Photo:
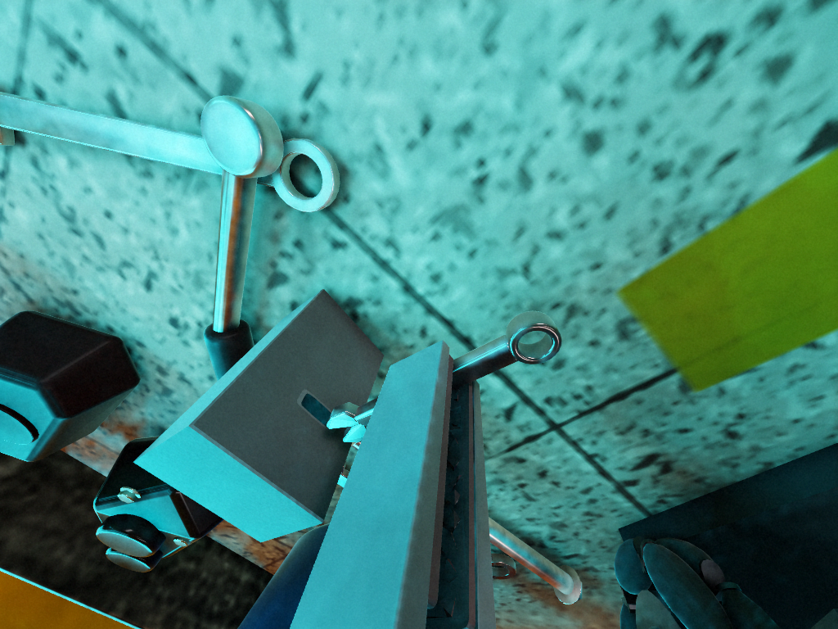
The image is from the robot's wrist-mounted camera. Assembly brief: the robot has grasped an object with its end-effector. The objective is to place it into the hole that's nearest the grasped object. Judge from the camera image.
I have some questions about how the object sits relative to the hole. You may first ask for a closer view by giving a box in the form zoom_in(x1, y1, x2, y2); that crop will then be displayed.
zoom_in(240, 340, 410, 510)
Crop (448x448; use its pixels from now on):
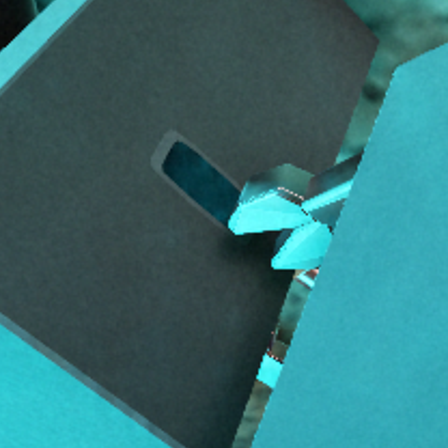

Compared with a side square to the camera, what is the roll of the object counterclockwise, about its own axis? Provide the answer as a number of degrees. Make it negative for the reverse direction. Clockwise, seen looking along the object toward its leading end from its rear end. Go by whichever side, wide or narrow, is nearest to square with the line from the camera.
36

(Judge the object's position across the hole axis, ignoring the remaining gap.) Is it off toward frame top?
No

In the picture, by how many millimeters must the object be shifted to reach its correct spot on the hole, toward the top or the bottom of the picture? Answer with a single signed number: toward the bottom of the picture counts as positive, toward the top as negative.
-8.9 mm

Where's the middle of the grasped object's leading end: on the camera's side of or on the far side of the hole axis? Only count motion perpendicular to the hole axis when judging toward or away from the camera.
camera's side

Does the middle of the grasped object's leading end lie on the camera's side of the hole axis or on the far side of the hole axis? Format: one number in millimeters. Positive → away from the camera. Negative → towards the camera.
-4.3

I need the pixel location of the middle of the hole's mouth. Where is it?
(208, 187)

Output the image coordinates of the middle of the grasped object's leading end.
(256, 236)

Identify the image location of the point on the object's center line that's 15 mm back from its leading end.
(338, 197)

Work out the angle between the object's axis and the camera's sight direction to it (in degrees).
46°

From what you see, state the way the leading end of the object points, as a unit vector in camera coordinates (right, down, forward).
[-0.80, 0.47, 0.37]

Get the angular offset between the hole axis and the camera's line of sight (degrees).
44°

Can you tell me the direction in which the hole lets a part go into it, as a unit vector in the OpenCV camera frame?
[-0.80, 0.47, 0.37]

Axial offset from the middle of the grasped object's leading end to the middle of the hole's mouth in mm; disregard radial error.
9.1 mm

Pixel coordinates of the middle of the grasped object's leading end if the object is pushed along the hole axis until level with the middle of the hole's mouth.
(210, 257)
